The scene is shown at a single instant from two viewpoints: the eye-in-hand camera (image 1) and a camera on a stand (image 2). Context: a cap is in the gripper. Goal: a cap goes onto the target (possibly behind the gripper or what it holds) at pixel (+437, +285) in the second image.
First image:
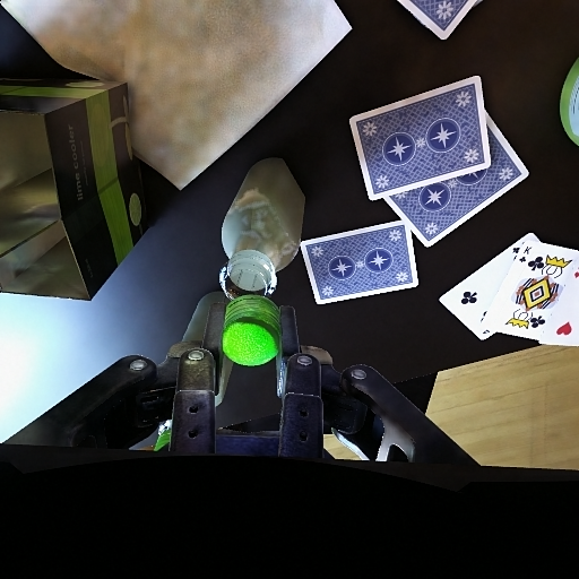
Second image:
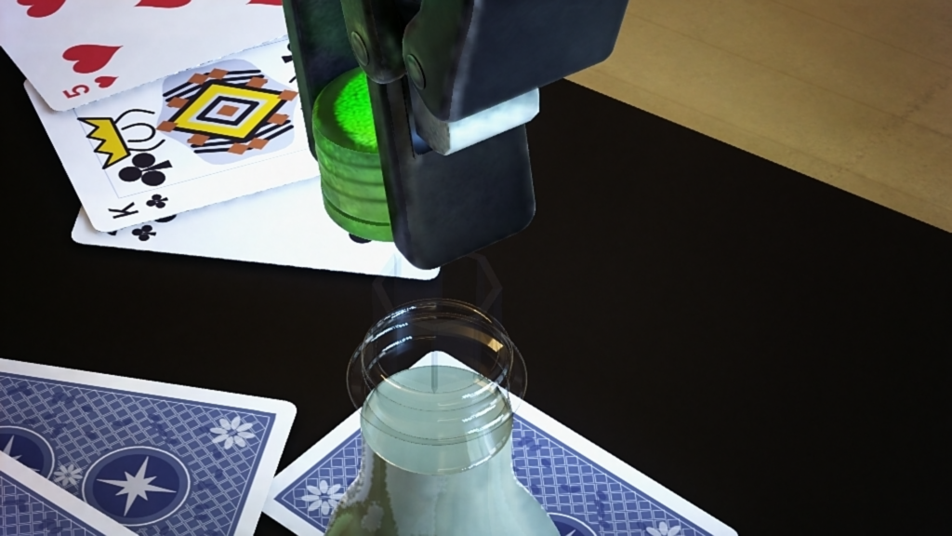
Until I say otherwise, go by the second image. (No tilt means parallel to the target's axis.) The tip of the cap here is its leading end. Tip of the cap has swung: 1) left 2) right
2

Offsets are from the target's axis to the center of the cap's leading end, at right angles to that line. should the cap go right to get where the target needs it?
yes
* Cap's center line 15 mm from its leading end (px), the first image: x=251, y=339
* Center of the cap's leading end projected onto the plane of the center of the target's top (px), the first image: x=256, y=300
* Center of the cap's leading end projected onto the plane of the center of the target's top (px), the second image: x=405, y=262
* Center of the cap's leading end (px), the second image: x=405, y=192
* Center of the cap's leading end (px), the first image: x=252, y=319
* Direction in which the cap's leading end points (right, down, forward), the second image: [0.10, 0.78, 0.62]
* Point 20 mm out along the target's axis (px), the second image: x=437, y=191
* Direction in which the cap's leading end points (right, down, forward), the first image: [-0.05, -0.49, 0.87]

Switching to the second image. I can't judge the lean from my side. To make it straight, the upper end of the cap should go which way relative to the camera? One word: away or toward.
toward

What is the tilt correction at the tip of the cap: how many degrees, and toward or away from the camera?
5° away from the camera
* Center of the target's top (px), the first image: x=241, y=302
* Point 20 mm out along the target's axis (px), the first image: x=233, y=327

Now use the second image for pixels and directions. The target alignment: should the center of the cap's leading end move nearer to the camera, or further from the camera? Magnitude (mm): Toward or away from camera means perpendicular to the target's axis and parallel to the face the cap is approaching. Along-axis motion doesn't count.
Nearer, 5.4 mm

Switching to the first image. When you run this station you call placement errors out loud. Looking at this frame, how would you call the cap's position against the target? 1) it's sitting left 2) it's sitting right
2

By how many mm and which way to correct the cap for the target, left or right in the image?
6.7 mm left

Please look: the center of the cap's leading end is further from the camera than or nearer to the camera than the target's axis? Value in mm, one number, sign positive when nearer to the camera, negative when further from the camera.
3.1
